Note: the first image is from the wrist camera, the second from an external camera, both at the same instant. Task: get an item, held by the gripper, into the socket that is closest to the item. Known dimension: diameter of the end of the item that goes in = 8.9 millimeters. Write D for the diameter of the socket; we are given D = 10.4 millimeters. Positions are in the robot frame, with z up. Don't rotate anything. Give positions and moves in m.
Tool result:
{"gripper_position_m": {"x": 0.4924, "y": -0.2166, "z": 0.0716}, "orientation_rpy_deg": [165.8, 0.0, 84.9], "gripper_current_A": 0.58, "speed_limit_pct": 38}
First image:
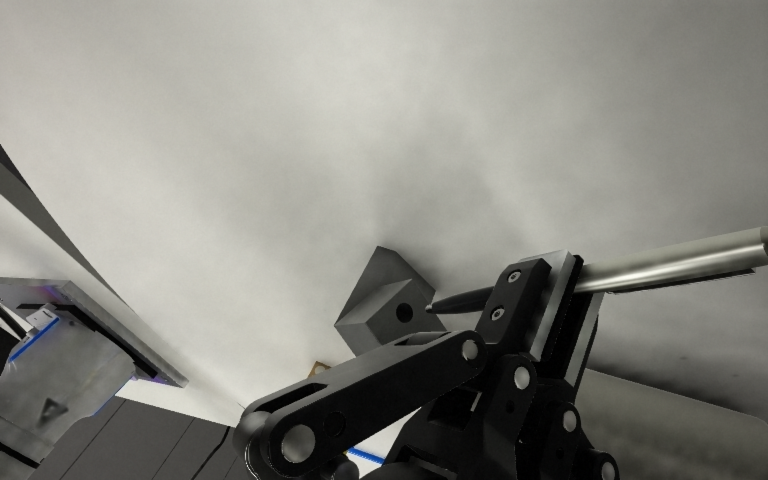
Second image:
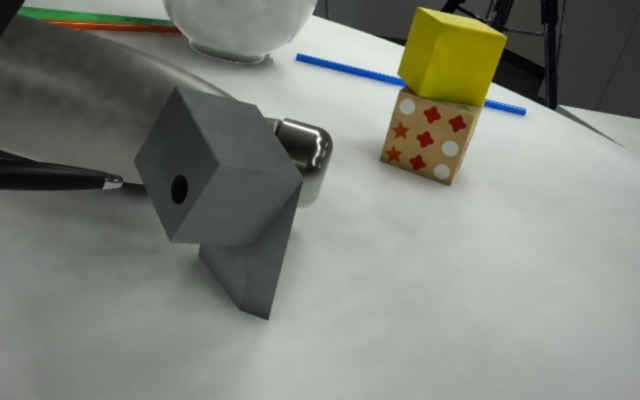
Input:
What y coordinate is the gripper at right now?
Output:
-0.2166 m
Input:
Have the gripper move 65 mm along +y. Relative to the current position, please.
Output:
{"x": 0.0000, "y": 0.0650, "z": 0.0000}
